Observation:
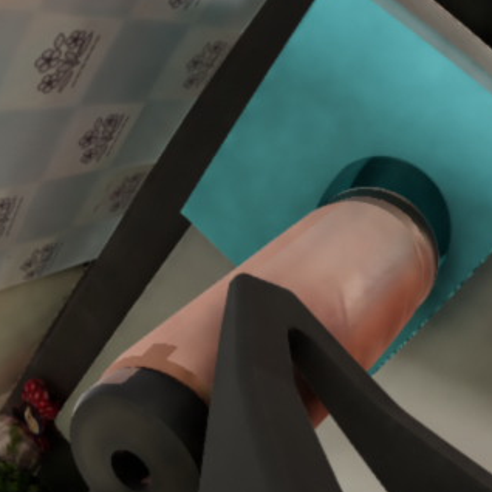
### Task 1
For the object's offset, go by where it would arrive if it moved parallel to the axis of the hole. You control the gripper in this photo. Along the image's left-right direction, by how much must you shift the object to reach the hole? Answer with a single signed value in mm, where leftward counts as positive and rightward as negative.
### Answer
-0.8 mm
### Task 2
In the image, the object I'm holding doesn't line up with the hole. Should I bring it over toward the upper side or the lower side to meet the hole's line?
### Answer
upper
